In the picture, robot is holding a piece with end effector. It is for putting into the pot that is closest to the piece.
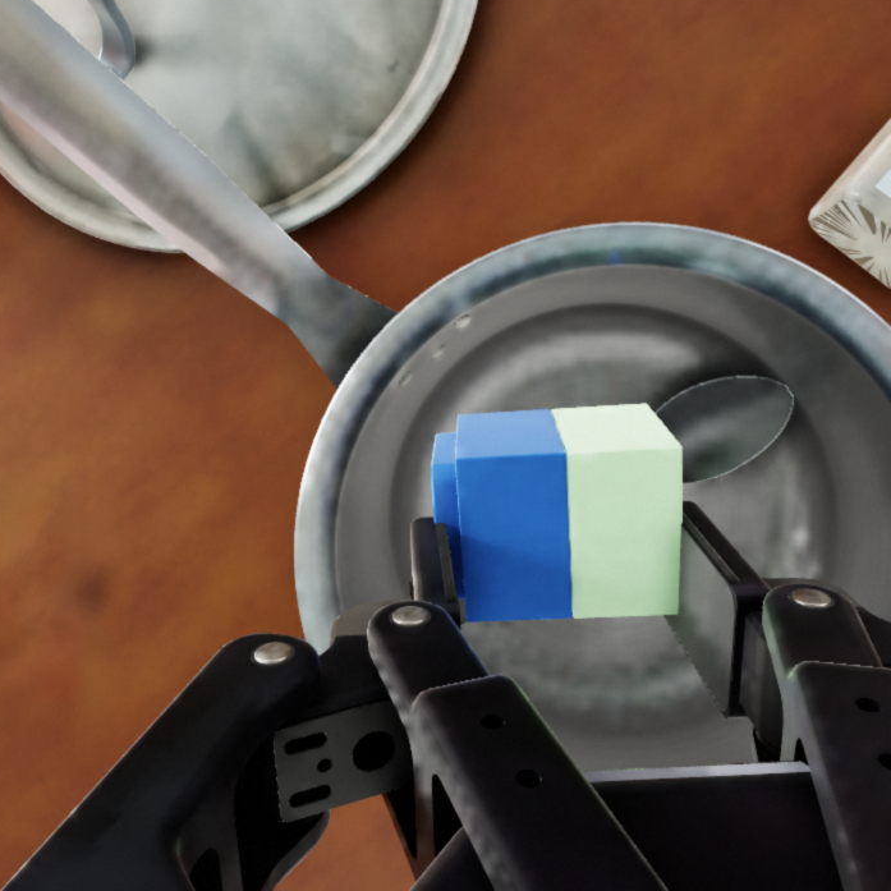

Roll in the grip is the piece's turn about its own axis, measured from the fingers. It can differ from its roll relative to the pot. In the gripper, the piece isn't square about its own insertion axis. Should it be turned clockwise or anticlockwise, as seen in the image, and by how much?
clockwise, 2°

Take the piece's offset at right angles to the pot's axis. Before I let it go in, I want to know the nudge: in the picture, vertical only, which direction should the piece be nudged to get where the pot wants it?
Down

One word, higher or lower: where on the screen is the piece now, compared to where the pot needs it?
higher

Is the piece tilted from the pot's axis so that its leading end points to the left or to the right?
Left

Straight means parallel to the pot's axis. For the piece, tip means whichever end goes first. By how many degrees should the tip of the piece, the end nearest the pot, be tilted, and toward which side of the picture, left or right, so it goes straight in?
5° to the right

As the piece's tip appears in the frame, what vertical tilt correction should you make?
Tip tilted down

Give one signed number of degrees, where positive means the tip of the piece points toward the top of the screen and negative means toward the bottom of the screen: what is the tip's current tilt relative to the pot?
13

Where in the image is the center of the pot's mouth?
[623, 563]

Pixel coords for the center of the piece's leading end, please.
[554, 480]

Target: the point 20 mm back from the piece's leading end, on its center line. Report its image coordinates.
[563, 514]

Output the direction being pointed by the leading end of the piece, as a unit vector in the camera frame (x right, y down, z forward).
[0.08, -0.23, 0.97]

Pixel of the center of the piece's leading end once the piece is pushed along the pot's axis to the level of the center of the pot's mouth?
[553, 472]
